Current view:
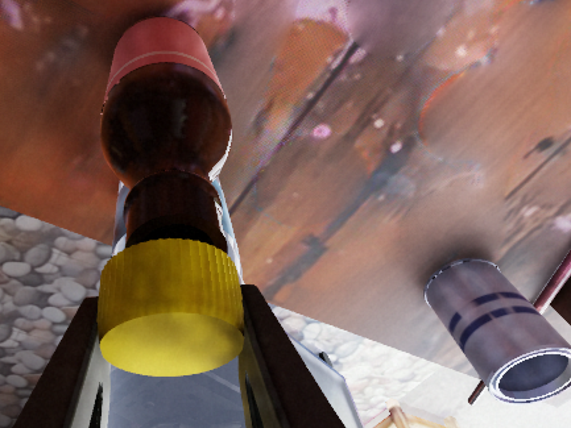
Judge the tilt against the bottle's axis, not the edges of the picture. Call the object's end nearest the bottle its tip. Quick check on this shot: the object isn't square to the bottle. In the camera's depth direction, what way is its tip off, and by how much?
Toward the camera, 10.7°
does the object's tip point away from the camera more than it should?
no
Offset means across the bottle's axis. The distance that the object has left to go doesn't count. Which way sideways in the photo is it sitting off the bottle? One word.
left
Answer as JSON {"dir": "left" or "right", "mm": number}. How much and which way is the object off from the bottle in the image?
{"dir": "left", "mm": 2.1}
